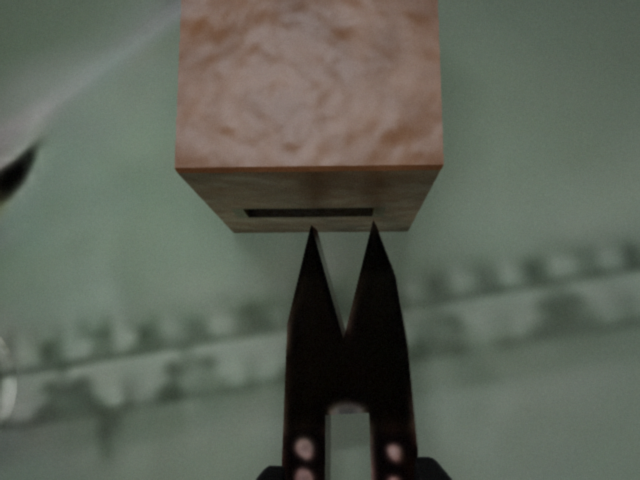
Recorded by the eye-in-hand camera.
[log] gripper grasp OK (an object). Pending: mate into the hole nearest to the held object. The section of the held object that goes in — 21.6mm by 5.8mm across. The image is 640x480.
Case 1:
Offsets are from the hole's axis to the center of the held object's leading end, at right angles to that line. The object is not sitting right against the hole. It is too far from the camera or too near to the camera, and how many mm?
Too far from the camera, by 2.5 mm.
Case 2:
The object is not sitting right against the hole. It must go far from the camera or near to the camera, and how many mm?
Near to the camera, by 2.5 mm.
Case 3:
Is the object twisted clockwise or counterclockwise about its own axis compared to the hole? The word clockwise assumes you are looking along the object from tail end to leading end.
Counterclockwise
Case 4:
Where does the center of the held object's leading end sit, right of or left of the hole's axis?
Right
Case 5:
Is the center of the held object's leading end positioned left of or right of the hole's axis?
Right
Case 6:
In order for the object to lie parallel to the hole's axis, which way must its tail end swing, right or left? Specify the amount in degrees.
Left, 1°
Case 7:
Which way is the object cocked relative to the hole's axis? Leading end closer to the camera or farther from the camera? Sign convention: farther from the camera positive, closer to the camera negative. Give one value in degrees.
-1
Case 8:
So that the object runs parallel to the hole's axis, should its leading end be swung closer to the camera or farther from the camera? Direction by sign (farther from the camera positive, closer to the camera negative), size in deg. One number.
1
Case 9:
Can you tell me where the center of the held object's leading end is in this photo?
(344,224)
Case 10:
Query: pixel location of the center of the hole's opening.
(309,212)
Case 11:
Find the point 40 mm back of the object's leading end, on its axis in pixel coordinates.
(348,454)
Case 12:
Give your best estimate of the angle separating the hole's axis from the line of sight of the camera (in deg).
78°
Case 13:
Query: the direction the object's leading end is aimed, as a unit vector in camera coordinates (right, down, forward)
[-0.01, -0.99, 0.15]
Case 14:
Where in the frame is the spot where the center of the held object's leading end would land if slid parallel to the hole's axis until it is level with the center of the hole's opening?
(344,215)
